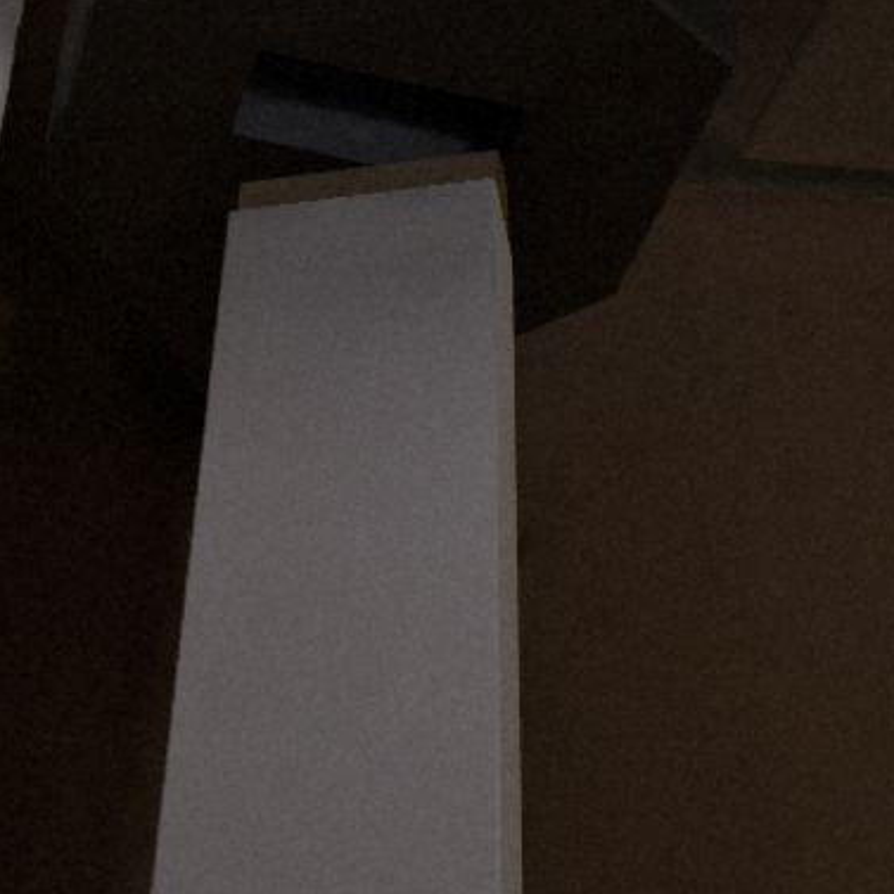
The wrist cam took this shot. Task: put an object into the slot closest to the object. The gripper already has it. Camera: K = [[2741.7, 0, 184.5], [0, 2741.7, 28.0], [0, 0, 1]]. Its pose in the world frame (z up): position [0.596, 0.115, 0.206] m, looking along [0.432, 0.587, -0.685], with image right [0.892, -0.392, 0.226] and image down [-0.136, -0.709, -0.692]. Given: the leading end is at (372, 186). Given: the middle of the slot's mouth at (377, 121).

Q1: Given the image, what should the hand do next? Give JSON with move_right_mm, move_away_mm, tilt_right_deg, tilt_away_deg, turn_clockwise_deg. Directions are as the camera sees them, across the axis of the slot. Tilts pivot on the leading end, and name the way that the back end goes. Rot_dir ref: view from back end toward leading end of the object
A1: {"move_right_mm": 0.2, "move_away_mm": 0.3, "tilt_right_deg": 0, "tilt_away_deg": 8, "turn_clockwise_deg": 27}
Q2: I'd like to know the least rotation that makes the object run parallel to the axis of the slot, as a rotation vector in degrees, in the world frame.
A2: [7, -4, 2]
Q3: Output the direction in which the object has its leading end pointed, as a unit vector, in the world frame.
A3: [0.50, 0.85, -0.13]
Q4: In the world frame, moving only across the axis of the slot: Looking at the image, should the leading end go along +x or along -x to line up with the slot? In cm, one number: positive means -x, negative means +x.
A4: -0.02
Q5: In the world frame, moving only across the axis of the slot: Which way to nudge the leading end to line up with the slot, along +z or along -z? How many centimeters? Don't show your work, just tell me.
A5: 0.03 cm -z
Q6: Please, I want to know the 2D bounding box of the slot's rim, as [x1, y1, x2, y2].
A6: [230, 49, 528, 190]
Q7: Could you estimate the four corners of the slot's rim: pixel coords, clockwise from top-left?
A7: (259, 49), (528, 109), (491, 190), (230, 132)
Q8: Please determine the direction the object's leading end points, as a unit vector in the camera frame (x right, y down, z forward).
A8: [0.09, -0.58, 0.81]
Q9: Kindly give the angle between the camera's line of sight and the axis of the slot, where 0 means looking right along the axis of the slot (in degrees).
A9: 45
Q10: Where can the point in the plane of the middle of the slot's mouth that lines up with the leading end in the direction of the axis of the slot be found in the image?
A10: (376, 118)
